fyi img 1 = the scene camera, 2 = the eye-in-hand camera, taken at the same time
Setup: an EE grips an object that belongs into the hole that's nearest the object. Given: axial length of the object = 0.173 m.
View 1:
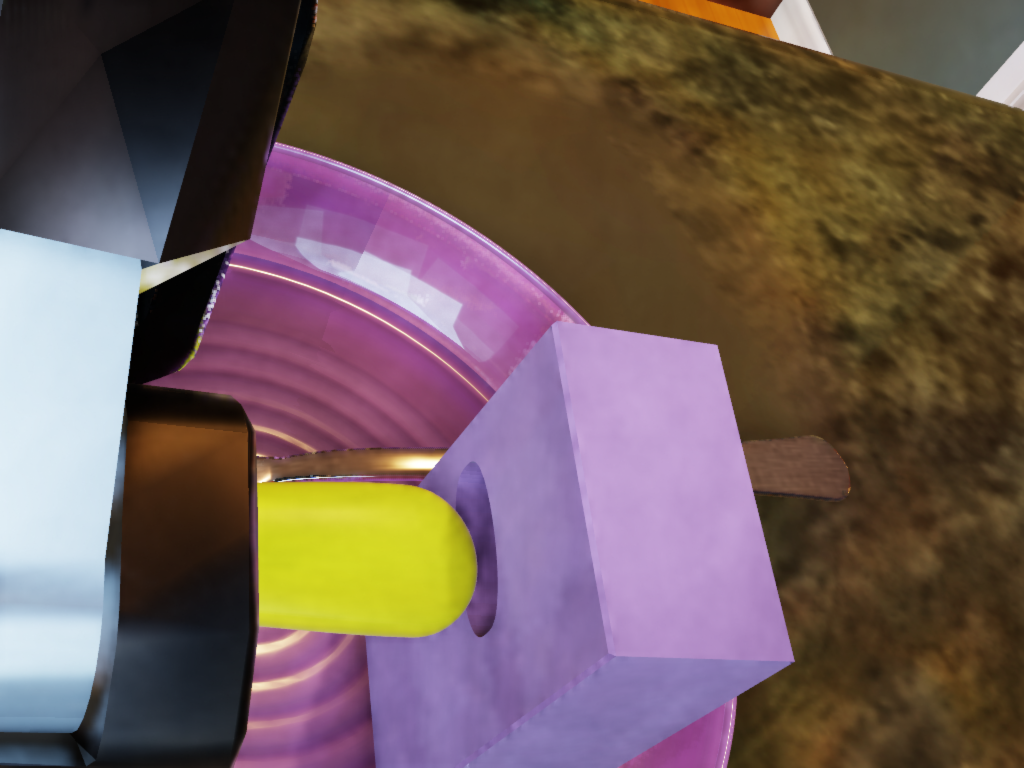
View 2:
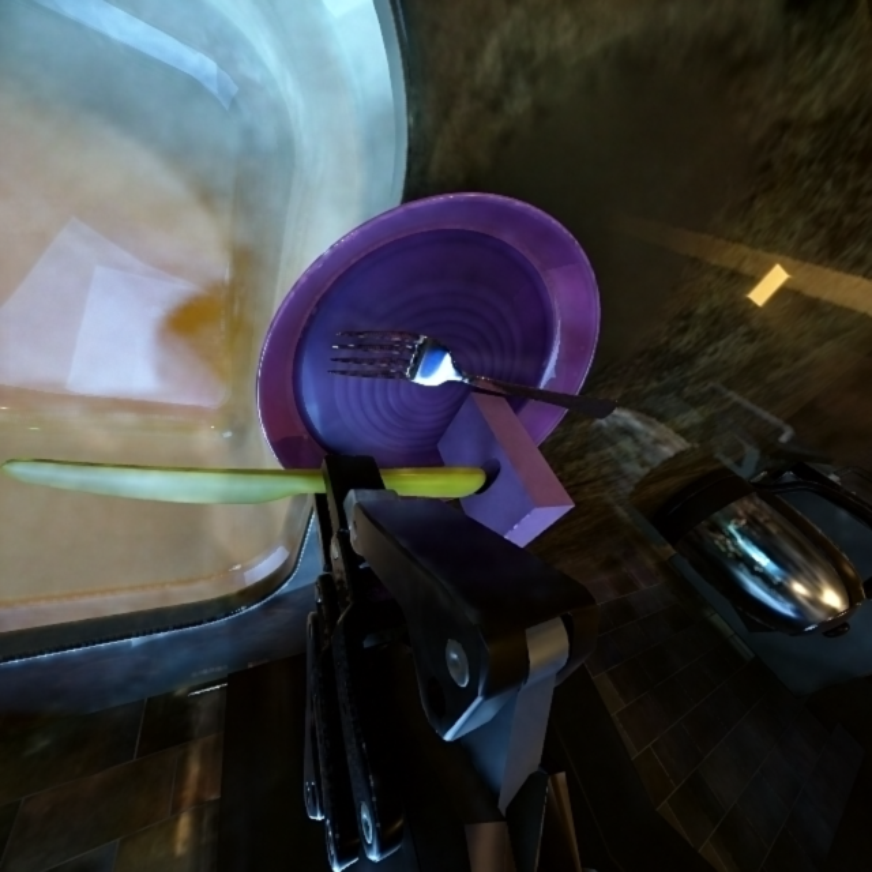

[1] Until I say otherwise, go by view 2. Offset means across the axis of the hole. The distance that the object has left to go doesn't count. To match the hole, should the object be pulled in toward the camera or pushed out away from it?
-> Pulled in

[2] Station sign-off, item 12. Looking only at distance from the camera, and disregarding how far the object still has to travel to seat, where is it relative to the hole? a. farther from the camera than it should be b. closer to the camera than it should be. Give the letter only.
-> a

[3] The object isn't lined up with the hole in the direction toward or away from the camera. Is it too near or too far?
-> Too far

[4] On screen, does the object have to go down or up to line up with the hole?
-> Up

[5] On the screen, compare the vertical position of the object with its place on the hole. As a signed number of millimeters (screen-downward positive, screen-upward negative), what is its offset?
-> +3.4 mm
